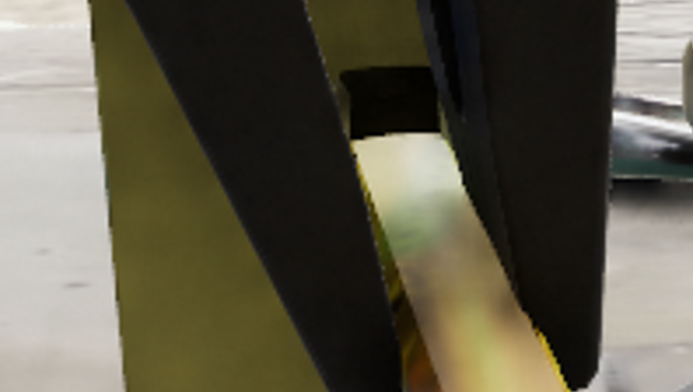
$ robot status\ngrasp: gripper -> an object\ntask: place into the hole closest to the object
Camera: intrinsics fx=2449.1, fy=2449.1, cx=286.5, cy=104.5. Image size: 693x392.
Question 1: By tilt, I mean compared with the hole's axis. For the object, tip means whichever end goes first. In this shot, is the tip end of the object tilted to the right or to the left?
It's tilted to the left.
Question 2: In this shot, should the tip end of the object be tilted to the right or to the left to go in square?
It should be tilted to the right.
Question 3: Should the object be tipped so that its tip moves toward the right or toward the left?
Its tip should move toward the right.
